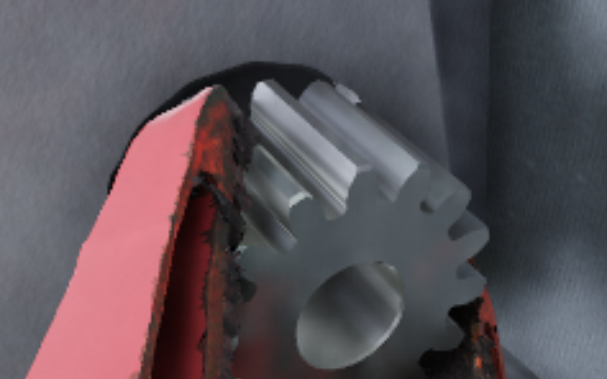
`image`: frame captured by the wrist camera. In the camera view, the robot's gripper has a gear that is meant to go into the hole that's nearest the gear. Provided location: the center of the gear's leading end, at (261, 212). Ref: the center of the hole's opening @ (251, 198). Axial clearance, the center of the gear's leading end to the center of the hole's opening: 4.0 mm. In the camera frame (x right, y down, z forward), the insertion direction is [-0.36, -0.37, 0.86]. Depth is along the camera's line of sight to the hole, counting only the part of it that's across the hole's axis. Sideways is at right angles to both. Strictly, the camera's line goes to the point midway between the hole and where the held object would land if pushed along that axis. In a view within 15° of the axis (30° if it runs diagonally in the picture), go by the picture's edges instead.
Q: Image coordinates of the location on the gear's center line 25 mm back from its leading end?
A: (351, 315)
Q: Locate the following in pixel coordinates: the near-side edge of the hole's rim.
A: (175, 91)
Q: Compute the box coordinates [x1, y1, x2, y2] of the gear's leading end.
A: [119, 78, 385, 336]
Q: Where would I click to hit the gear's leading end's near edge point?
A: (191, 111)
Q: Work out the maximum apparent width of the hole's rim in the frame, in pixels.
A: 296 px
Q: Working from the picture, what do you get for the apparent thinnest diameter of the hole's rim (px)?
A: 241 px
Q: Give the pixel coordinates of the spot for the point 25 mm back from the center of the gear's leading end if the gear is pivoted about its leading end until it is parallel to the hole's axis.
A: (331, 311)
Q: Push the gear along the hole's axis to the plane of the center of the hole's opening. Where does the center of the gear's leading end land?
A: (251, 199)
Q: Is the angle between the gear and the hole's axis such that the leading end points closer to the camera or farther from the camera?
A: closer
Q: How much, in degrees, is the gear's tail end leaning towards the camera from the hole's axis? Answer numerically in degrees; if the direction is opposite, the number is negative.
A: -6.0
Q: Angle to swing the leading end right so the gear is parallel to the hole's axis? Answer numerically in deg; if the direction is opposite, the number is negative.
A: 4.0
